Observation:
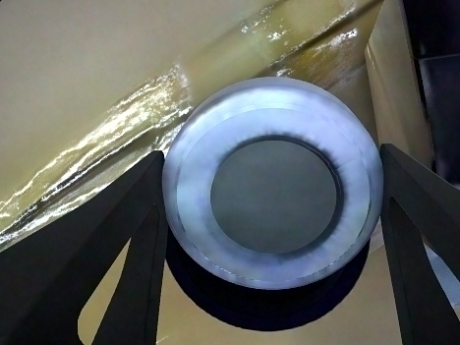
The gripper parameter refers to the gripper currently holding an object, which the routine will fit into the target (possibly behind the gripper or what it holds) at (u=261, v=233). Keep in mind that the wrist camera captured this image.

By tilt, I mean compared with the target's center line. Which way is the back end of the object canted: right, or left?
It's canted right.

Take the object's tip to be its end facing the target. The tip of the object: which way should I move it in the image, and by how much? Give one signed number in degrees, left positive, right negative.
-7°

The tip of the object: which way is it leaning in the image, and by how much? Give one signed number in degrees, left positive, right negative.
7°

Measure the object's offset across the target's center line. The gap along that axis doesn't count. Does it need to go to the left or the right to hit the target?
left

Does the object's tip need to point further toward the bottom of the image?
Yes

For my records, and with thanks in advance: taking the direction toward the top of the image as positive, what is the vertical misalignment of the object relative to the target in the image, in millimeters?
+20.0 mm

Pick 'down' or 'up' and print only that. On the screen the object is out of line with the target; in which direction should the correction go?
down

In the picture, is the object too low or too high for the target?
It's too high in the picture.
